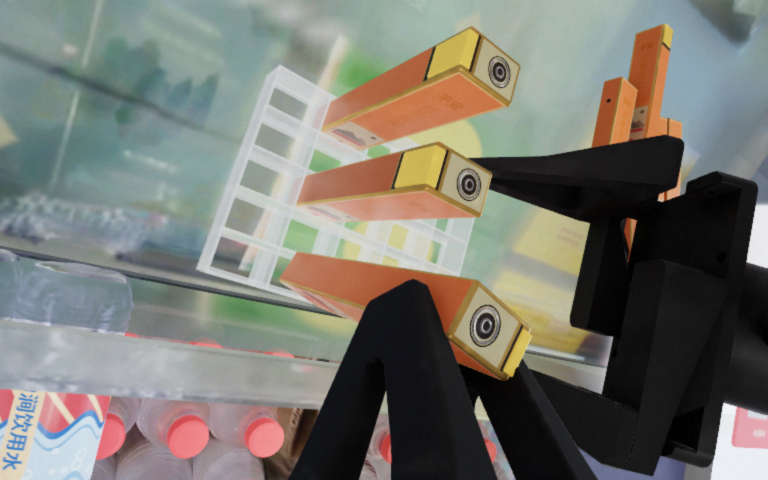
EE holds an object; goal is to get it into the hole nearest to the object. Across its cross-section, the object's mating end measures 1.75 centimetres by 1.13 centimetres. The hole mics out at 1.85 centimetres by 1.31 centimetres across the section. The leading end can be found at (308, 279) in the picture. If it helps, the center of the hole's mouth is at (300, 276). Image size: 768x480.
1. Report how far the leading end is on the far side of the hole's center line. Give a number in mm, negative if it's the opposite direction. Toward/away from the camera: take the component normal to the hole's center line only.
0
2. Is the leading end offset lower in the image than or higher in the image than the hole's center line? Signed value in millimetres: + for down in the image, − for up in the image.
0
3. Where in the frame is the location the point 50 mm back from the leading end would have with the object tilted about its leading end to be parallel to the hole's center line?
(395, 300)
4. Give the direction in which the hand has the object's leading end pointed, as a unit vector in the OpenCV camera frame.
[-0.53, -0.04, 0.84]
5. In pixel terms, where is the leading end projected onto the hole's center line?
(308, 278)
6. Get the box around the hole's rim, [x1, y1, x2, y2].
[268, 249, 329, 302]
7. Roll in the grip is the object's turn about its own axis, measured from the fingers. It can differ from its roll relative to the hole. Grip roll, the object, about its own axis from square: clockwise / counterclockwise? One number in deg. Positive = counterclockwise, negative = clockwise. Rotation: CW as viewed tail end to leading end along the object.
-12
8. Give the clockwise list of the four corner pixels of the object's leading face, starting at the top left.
(297, 250), (337, 279), (319, 308), (277, 280)
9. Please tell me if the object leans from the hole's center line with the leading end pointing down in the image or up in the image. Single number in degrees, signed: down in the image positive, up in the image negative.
-1
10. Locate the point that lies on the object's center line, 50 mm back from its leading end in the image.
(393, 304)
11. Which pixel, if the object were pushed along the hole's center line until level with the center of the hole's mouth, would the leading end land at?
(300, 277)
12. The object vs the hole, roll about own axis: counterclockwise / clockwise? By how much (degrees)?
Clockwise, 16 degrees
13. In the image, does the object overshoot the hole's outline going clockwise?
Yes.
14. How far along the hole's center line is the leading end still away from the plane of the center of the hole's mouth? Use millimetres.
7 mm
